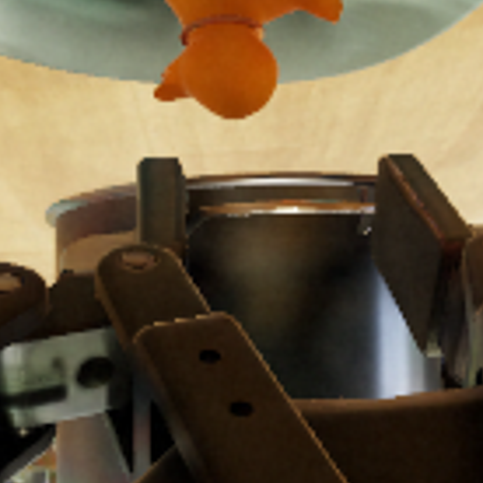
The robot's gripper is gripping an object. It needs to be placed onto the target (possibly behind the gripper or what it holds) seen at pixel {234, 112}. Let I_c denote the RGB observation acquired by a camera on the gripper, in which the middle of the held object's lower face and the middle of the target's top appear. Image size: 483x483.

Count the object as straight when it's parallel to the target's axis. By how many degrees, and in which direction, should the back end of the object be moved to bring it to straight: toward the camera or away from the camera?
4°, toward the camera

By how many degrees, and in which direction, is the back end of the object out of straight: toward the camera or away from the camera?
4°, away from the camera
